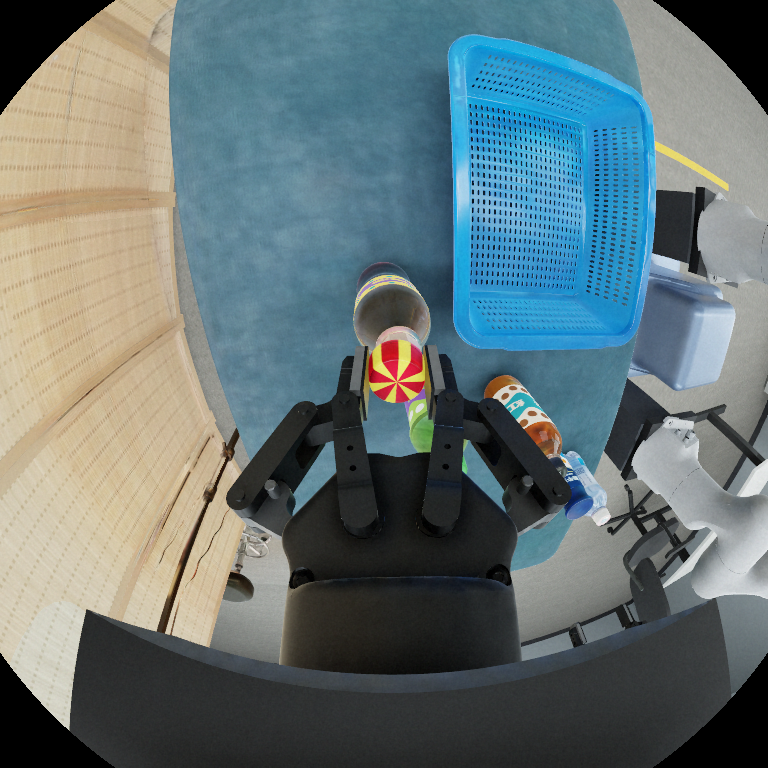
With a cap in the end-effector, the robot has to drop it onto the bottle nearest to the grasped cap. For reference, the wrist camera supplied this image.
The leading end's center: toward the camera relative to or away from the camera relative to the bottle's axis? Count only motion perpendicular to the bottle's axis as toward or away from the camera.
Toward
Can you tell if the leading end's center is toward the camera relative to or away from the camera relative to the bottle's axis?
Toward
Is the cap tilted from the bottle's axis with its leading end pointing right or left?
Right
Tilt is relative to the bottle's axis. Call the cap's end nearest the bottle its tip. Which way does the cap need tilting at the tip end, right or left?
Left
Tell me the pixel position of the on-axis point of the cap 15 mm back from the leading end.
(396, 379)
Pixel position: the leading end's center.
(396, 364)
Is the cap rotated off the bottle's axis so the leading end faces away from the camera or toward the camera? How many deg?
Toward, 5 degrees
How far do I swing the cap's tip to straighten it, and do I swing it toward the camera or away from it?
5°, away from the camera
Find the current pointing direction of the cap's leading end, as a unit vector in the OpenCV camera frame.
[0.02, -0.57, 0.82]
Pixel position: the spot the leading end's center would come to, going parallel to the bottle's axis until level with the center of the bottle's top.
(395, 357)
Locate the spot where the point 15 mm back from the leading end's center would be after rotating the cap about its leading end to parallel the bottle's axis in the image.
(398, 376)
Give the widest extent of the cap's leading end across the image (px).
56 px
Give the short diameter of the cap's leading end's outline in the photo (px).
48 px
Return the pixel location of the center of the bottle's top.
(401, 360)
